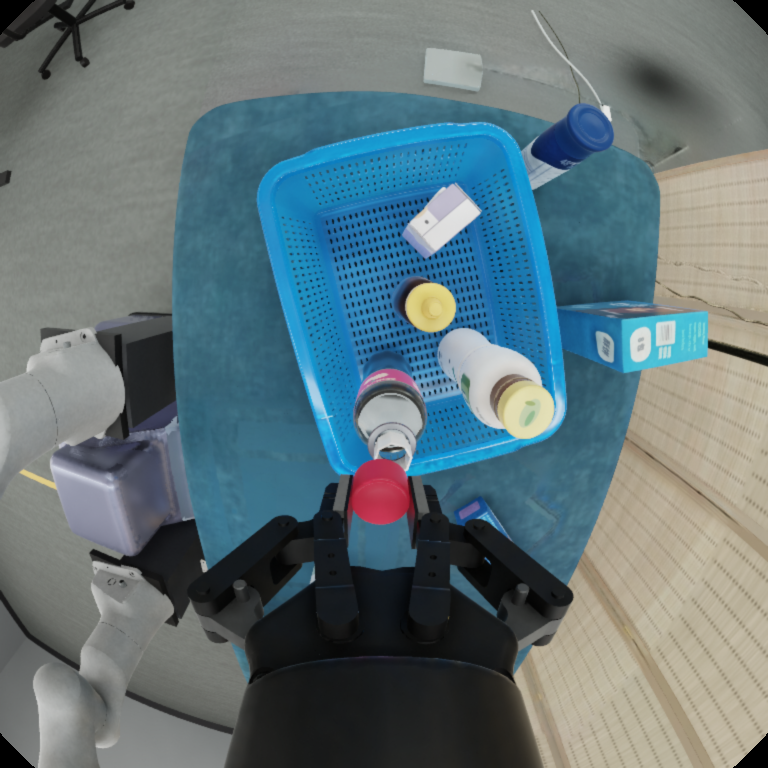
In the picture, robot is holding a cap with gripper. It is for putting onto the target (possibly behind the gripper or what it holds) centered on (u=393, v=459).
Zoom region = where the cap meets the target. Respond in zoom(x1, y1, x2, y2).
zoom(330, 410, 460, 540)
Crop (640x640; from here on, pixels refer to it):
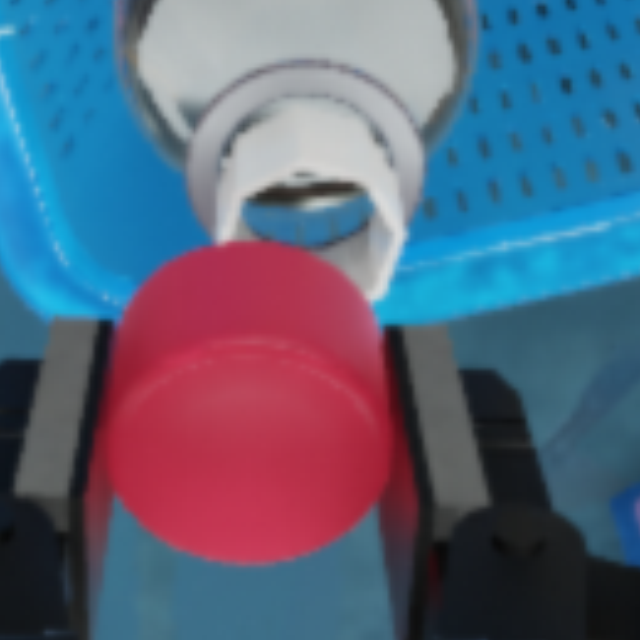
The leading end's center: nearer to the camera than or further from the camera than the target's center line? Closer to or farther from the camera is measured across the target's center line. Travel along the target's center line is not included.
Nearer
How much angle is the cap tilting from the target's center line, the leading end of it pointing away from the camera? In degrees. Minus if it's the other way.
-2
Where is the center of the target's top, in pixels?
[310, 245]
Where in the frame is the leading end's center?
[248, 355]
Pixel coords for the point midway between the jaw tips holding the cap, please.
[247, 424]
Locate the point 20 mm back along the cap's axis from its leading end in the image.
[248, 460]
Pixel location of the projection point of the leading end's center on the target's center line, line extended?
[318, 376]
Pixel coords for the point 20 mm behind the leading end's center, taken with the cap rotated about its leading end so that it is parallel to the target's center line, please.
[248, 454]
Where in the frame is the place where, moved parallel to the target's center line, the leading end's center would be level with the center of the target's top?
[248, 225]
